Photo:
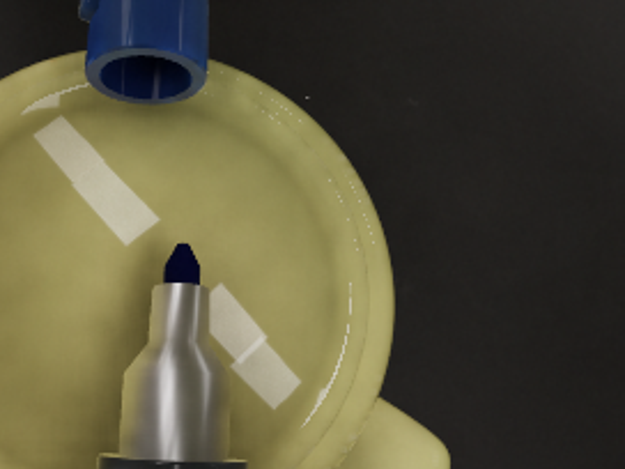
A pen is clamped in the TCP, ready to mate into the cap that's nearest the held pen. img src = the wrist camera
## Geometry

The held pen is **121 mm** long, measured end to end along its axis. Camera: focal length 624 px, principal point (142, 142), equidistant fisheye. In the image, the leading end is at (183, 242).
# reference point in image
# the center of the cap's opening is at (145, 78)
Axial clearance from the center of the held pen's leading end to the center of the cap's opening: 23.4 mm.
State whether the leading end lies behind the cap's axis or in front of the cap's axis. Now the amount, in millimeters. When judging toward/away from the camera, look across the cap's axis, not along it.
Behind, 0.1 mm
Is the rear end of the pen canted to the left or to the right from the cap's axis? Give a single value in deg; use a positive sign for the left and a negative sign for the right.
0
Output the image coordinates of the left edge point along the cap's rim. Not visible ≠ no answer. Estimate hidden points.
(99, 77)
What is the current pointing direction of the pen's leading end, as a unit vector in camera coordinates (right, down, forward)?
[0.06, -0.89, 0.45]
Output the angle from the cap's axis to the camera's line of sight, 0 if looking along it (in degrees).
62°
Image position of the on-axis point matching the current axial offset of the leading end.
(136, 240)
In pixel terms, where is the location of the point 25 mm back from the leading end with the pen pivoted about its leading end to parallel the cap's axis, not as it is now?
(174, 438)
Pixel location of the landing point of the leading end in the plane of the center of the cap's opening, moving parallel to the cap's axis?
(188, 80)
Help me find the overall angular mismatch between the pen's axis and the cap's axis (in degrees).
5°
